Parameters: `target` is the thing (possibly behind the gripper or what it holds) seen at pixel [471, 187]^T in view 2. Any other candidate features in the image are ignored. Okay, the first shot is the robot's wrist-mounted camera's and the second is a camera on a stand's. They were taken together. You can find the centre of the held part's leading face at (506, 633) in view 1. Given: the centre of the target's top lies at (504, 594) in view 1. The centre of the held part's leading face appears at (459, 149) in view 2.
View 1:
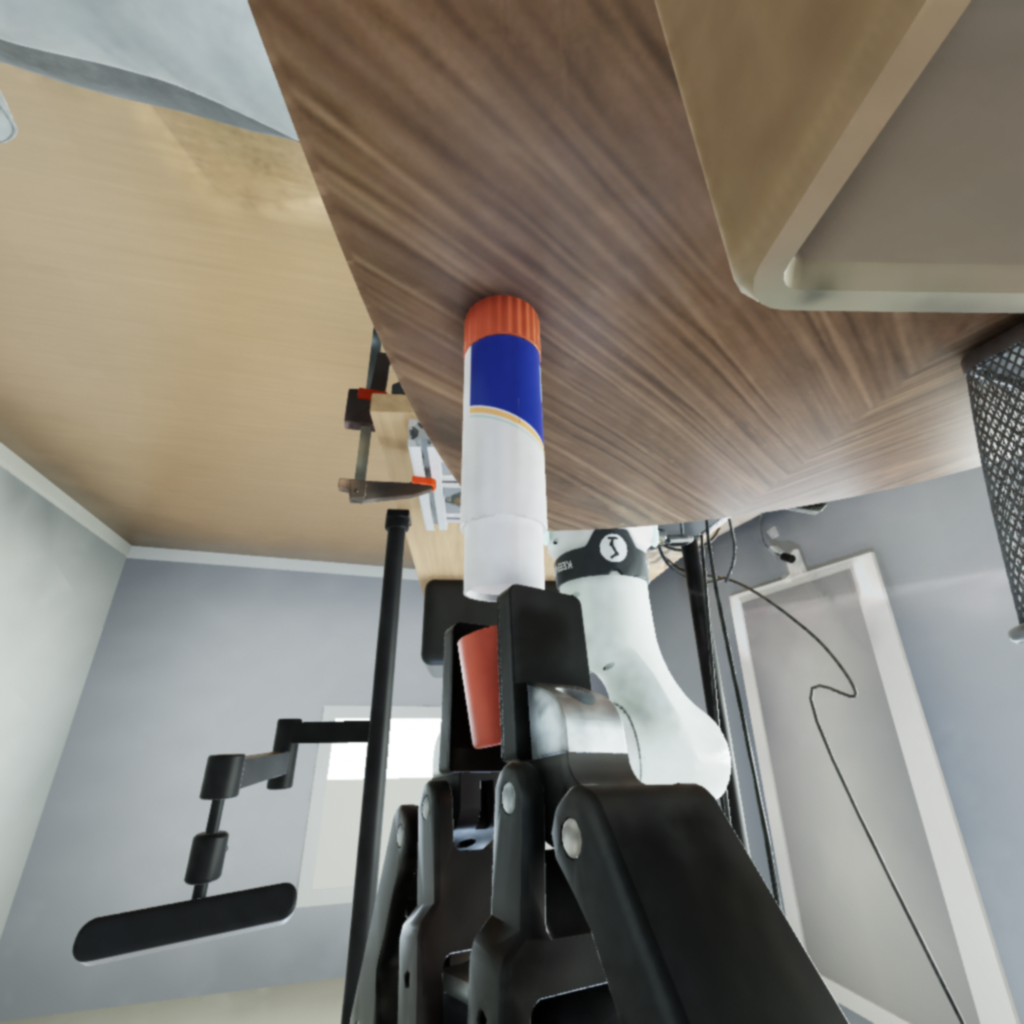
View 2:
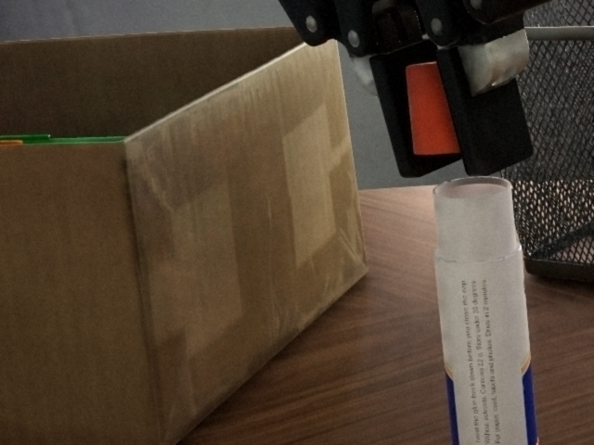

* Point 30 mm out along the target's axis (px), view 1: (505, 708)
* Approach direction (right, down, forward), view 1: [-0.02, -0.93, 0.38]
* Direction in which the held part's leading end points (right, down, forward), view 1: [-0.19, -0.88, 0.43]
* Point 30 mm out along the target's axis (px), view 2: (462, 87)
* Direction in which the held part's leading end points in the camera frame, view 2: [0.11, 0.99, 0.10]
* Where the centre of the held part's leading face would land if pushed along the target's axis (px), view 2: (462, 186)
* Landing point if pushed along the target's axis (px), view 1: (506, 591)

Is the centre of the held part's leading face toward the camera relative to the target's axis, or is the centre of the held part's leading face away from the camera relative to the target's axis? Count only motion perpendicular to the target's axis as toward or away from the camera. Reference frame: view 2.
Away

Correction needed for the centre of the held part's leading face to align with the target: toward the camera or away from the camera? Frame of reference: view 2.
Toward

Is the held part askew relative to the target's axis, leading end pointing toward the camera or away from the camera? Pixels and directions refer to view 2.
Toward

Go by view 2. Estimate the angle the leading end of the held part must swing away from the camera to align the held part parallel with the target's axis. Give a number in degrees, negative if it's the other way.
+11
